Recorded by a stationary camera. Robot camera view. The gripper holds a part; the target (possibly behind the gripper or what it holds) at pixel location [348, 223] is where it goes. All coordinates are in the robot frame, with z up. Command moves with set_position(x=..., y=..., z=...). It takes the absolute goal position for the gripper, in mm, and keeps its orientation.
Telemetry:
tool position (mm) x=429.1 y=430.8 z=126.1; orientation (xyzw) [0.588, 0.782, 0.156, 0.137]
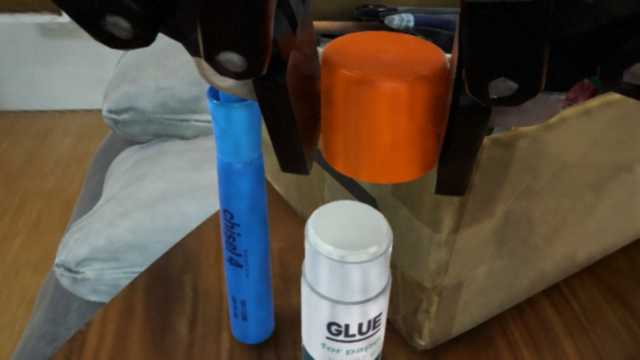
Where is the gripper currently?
x=429.1 y=430.8 z=126.1
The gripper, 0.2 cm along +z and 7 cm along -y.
set_position(x=429.1, y=360.8, z=128.1)
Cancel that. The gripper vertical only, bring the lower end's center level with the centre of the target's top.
set_position(x=429.1, y=430.8, z=97.9)
